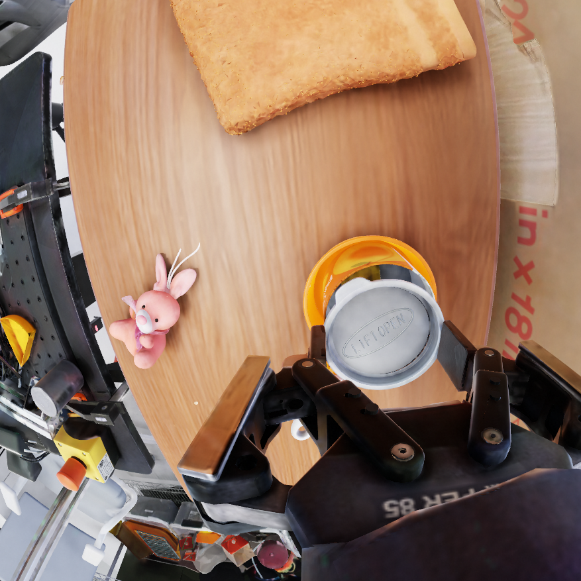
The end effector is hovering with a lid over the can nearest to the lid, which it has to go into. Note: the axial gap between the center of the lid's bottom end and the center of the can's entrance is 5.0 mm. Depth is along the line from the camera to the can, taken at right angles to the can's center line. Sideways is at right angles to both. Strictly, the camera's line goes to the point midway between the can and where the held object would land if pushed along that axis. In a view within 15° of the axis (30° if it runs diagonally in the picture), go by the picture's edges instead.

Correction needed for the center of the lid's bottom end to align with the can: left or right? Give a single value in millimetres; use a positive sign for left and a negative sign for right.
-2.8
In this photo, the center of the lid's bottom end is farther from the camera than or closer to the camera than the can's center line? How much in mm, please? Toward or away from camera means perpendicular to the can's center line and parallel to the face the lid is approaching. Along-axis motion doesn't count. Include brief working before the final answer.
Leading end at (382, 332), can at (381, 317)
Gap along the axis ≈ 5.0 mm
Pushed straight in, it lands at (380, 328)
Its miss has a component of 9.1 px farther from the camera
Scale that way ≈ 1.59 px/mm
Offset = 9.1 / 1.59 = 5.7 mm
So: farther, 5.7 mm
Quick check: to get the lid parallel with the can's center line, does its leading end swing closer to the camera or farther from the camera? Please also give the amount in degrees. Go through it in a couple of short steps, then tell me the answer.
Leading end at (382, 332)
10 mm back along its center line: (385, 341)
If it were straight, that would be at (385, 341)
The difference has a component of 0.2 px farther from the camera
At about 1.64 px/mm, that's 0.2 / 1.64 = 0.1 mm
Its rear end leans asin(0.1 / 10) = 1° that way, so its leading end points closer to the camera
So: farther, 1°
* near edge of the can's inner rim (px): (361, 268)
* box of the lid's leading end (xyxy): [327, 280, 434, 376]
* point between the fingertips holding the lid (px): (381, 333)
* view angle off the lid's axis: 30°
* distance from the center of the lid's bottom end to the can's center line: 6.4 mm
